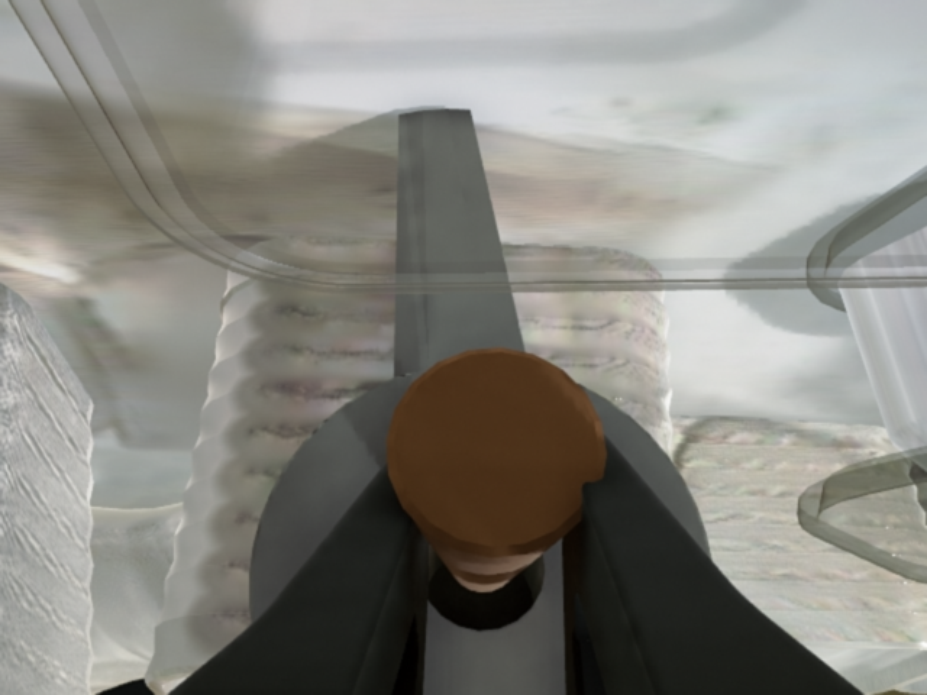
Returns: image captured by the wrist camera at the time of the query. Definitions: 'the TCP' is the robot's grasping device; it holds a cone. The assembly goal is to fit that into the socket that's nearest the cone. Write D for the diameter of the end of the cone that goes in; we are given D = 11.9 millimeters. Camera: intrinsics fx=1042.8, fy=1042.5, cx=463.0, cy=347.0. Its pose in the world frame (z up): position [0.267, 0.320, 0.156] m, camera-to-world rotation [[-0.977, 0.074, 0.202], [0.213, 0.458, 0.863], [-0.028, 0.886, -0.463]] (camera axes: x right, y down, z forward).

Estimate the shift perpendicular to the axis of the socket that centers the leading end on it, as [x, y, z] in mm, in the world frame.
[0.0, 0.0, 0.6]
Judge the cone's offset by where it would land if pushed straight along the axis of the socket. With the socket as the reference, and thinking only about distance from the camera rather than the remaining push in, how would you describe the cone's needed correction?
Closer to the camera
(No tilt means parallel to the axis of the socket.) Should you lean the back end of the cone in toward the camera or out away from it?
away
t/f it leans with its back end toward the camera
true
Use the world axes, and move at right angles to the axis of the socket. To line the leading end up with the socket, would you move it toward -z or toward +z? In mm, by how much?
0.6 mm +z
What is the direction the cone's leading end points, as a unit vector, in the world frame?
[0.23, 0.97, -0.06]
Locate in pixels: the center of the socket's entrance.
(482, 567)
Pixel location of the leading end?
(482, 559)
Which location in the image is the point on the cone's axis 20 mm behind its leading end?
(488, 513)
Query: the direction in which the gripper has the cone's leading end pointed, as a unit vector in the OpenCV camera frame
[-0.01, 0.41, 0.91]
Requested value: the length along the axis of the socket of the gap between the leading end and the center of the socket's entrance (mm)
0.7
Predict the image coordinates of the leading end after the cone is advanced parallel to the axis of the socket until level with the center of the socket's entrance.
(482, 561)
